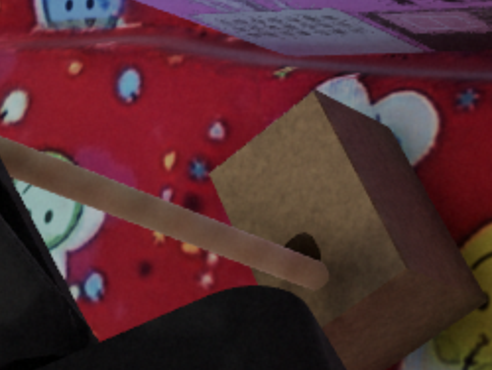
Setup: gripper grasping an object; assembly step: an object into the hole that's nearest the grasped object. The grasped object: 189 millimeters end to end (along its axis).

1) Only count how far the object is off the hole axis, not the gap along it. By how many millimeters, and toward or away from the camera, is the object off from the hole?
6.7 mm toward the camera.

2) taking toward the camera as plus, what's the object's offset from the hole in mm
+6.7 mm

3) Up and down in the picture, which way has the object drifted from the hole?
Down
